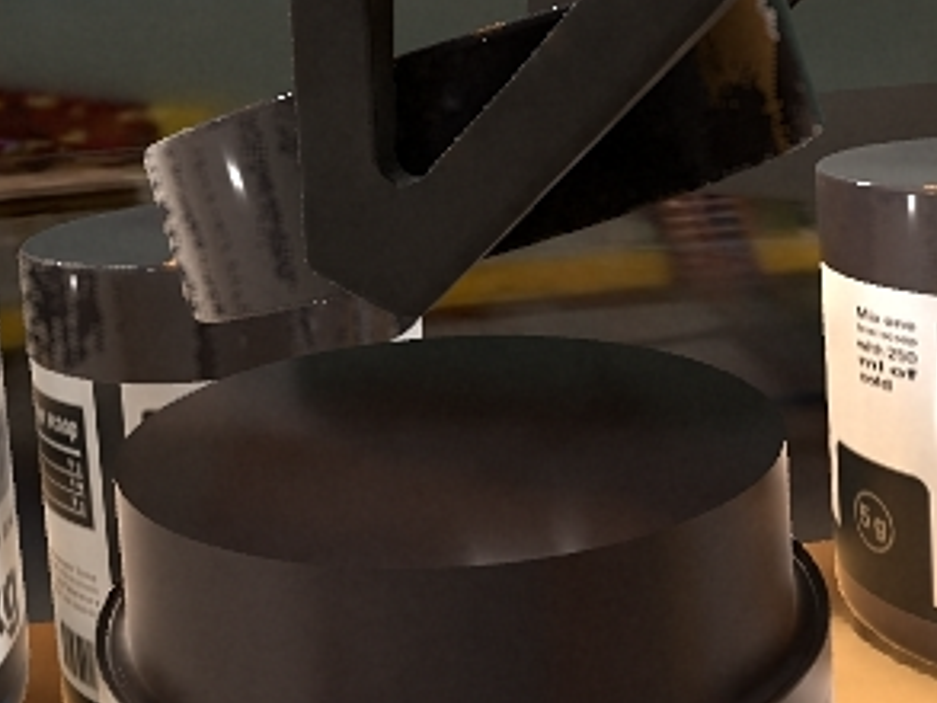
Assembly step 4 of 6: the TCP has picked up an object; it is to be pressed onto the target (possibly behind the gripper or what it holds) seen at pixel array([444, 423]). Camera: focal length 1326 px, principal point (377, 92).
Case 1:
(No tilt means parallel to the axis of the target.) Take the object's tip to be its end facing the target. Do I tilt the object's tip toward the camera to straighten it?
No.

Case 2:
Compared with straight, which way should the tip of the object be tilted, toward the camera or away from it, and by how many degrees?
Away from the camera, 6°

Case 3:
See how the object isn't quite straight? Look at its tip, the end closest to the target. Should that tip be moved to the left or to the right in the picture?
Left

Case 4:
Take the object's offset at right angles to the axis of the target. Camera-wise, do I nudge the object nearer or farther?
nearer

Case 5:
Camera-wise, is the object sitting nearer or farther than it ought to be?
farther

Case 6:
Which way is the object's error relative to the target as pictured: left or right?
Right

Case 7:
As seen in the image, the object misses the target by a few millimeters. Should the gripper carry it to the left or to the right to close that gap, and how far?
To the left, 9.6 mm

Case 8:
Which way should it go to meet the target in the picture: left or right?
Left
